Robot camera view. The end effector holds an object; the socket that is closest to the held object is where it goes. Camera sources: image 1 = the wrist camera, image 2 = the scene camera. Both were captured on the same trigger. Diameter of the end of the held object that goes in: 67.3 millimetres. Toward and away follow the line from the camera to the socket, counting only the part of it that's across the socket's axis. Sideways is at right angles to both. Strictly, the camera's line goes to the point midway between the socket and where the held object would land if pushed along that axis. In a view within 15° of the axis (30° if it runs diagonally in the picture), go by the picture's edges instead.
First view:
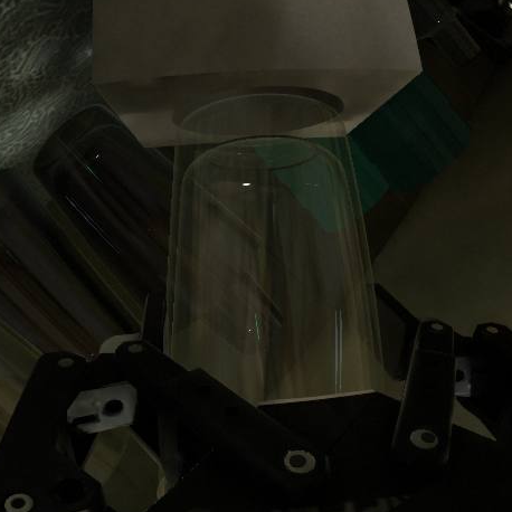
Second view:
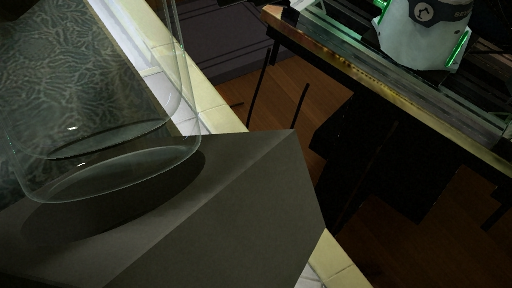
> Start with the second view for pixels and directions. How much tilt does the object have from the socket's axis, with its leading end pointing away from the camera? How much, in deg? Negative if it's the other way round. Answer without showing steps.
-4
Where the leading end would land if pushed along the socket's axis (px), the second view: (124, 183)
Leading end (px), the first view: (259, 124)
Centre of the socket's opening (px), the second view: (115, 190)
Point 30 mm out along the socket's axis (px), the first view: (264, 190)
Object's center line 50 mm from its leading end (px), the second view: (72, 33)
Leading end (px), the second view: (118, 170)
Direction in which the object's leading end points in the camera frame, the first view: [-0.04, -0.99, 0.12]
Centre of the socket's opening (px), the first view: (258, 115)
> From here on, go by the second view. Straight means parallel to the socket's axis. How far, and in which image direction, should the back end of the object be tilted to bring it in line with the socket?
5° to the left
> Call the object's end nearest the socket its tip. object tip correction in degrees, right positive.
5
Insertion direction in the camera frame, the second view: [0.31, 0.90, 0.32]
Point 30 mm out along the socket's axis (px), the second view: (80, 113)
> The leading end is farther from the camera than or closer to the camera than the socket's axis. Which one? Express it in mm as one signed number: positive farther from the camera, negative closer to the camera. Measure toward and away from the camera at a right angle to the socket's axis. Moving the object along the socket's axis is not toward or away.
3
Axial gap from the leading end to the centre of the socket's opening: 5 mm
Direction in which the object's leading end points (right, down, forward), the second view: [0.25, 0.94, 0.22]
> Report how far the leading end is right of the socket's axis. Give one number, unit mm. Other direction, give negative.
4
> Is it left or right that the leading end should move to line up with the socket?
Left
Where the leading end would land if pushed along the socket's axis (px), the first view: (258, 111)
